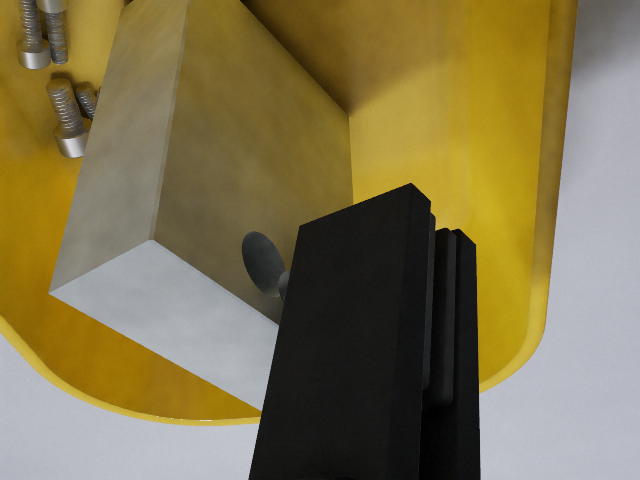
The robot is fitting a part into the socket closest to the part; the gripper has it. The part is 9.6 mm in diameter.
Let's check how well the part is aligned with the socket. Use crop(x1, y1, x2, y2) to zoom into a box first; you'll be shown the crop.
crop(170, 180, 380, 390)
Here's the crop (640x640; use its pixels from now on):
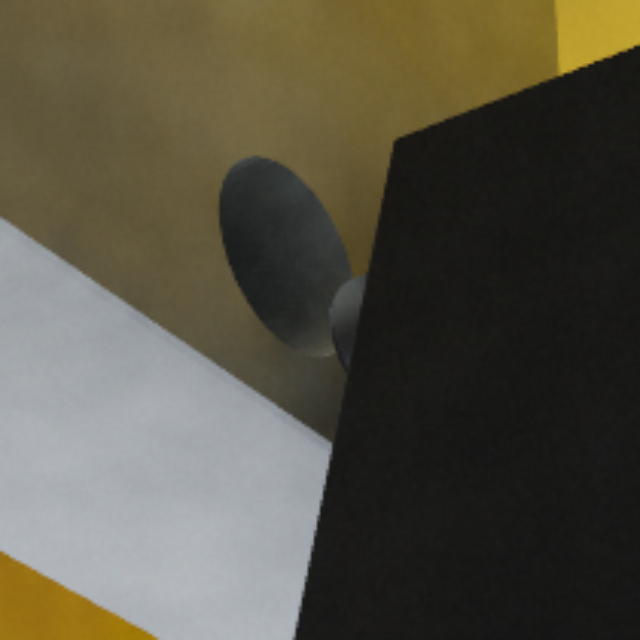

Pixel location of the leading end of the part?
x=369, y=344

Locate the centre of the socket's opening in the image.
x=289, y=255

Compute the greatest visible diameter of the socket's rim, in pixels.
214

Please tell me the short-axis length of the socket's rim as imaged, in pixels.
112

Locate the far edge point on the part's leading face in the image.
x=402, y=327

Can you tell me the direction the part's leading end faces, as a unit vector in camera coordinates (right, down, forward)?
[-0.77, 0.37, 0.51]

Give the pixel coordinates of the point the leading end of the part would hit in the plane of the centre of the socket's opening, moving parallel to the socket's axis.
x=344, y=355

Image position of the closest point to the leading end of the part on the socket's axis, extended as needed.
x=315, y=243

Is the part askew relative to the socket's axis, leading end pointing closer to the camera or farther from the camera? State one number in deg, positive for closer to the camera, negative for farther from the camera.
-4

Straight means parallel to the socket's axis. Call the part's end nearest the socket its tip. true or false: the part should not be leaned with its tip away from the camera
true

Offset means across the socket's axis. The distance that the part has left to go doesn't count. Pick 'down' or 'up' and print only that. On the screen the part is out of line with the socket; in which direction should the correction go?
up

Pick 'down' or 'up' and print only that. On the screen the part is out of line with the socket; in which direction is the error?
down

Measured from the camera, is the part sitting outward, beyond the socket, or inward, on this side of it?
Outward

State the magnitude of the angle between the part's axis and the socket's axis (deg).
4
